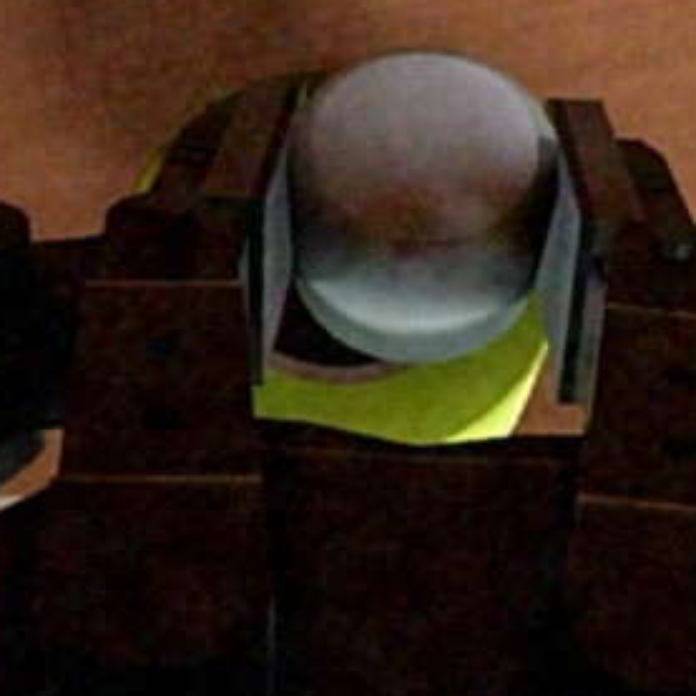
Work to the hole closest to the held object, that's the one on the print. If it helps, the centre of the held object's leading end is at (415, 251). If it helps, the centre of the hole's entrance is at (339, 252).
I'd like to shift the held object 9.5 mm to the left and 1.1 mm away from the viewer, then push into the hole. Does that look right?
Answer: Not yet. Swing the held object's tail end 5 deg toward the viewer, pivoting on its leading end. Then make that move, and guide it straight in.

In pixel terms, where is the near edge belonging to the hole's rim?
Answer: (331, 367)

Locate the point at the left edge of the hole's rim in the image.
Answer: (216, 243)

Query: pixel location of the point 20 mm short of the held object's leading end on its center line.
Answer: (423, 163)

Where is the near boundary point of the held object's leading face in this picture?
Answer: (411, 363)

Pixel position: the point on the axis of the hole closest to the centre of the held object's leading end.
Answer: (339, 239)

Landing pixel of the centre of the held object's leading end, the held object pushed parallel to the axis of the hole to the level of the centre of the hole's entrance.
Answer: (413, 264)
